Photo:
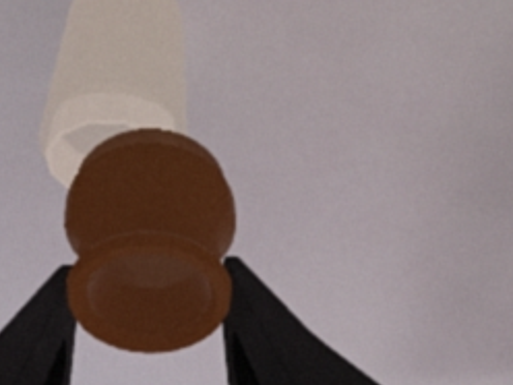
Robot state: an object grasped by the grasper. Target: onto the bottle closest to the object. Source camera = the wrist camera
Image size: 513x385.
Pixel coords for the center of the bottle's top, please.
(111, 164)
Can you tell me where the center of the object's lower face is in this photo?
(150, 192)
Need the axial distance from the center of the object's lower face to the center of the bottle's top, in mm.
7.5
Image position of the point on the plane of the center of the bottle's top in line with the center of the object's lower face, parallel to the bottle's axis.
(150, 169)
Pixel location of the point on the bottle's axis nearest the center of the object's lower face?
(108, 187)
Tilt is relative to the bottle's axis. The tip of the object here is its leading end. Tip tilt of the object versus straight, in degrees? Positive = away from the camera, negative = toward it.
+15.4°
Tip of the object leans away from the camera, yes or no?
Yes
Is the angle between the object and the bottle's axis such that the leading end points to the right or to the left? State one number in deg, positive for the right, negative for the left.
0.3
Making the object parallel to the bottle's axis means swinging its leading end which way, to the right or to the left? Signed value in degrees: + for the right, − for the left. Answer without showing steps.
-0.3
